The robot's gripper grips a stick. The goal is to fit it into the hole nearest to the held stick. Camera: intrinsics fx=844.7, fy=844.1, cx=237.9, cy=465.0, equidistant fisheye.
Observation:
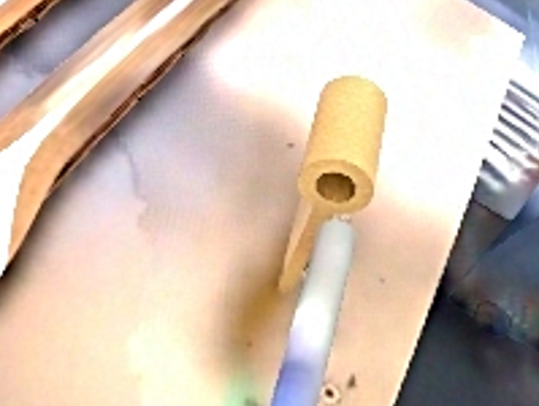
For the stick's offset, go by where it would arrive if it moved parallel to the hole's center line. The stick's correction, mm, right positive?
-3.5 mm

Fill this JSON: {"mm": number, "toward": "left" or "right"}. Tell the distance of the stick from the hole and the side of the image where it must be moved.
{"mm": 3.5, "toward": "left"}

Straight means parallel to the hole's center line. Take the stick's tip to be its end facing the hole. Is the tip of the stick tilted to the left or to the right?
The tip is tilted to the right.

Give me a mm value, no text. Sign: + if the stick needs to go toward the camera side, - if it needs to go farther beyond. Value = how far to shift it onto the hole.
9.1

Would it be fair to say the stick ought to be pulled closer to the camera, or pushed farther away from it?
pulled

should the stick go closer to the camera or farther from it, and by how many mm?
closer to the camera, 9.1 mm
